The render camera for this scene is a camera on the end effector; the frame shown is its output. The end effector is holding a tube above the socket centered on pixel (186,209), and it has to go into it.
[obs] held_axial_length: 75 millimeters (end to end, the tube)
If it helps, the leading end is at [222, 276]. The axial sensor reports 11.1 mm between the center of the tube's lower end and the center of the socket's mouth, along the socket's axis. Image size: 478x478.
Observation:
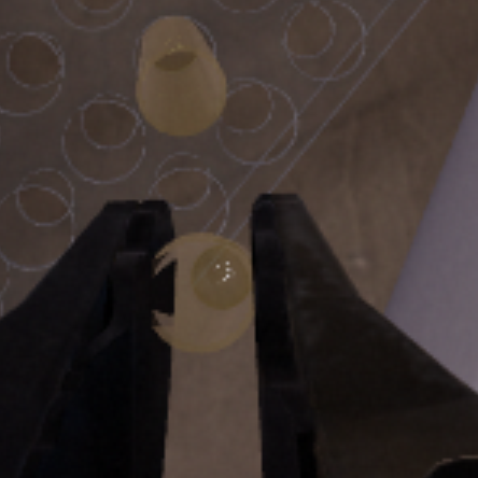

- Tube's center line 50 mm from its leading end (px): [210, 285]
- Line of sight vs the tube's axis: 2°
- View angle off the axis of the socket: 12°
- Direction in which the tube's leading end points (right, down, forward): [0.00, 0.24, 0.97]
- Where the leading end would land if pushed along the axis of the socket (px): [219, 259]

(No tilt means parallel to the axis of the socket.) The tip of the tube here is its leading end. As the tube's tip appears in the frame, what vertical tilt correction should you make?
Tip tilted up

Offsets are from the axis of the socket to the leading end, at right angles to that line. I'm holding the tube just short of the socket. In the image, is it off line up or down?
down

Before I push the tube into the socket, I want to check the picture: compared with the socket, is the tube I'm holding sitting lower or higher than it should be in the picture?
lower

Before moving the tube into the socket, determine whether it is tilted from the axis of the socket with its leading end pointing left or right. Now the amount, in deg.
Right, 5°

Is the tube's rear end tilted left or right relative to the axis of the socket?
Left
